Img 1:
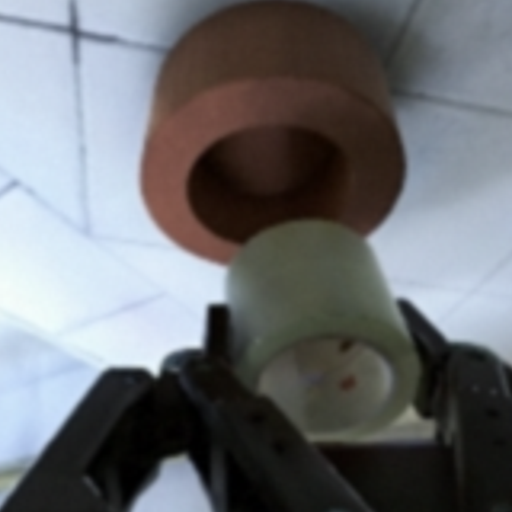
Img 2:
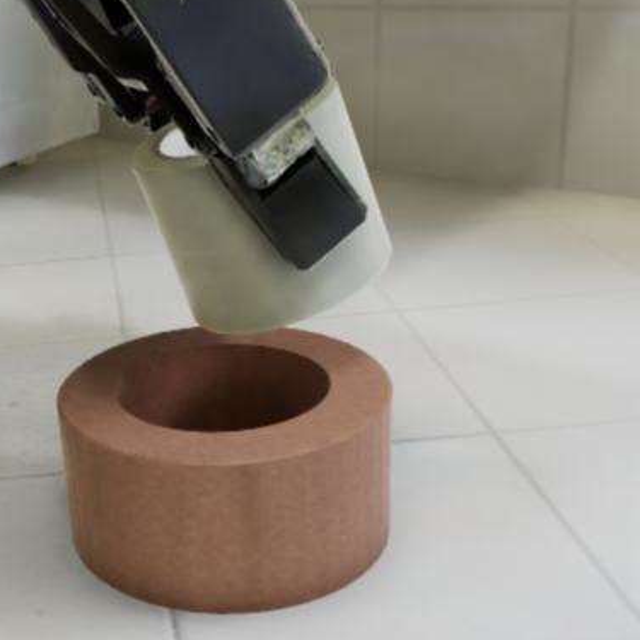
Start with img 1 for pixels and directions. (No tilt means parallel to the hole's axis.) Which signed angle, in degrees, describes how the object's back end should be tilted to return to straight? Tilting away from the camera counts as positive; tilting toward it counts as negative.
+17°
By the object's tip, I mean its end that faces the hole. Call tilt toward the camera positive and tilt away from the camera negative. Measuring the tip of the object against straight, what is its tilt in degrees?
-17°
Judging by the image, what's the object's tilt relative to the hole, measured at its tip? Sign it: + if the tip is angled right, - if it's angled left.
-5°
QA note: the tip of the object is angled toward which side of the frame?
Left
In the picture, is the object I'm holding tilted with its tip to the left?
Yes
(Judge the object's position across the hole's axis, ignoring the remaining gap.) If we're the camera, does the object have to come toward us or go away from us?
toward us
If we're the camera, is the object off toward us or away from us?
away from us
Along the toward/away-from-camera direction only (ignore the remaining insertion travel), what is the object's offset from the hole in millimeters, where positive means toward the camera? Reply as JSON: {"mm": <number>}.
{"mm": -27}
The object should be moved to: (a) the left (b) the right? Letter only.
a
